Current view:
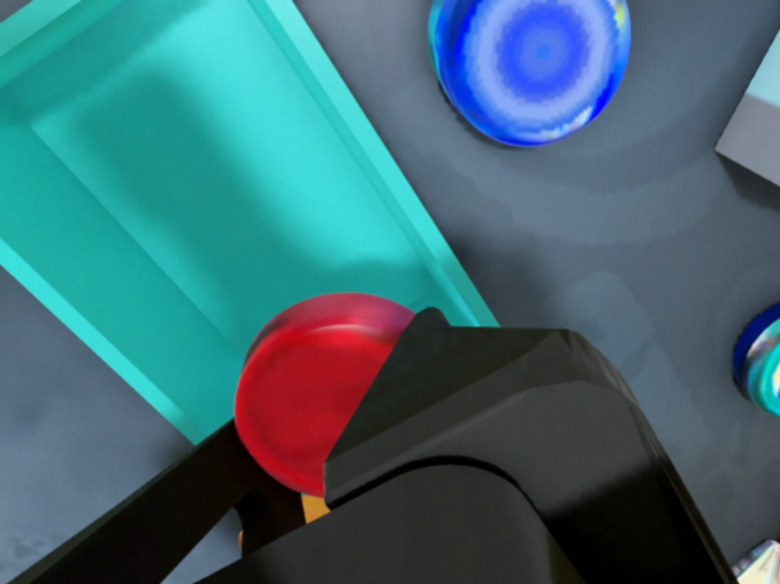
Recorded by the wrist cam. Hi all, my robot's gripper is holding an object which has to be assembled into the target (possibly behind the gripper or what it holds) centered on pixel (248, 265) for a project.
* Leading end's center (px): (348, 384)
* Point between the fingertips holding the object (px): (353, 390)
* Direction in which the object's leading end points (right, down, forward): [-0.10, -0.49, 0.87]
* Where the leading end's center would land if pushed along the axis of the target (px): (330, 306)
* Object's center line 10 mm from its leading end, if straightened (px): (356, 419)

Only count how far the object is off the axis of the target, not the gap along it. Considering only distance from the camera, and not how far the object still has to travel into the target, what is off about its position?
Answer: It is too far from the camera

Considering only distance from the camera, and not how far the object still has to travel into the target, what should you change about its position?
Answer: Move it closer to the camera

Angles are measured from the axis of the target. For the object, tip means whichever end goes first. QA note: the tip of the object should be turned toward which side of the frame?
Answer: Left

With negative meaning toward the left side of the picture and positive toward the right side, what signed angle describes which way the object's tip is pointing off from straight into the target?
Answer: +7°
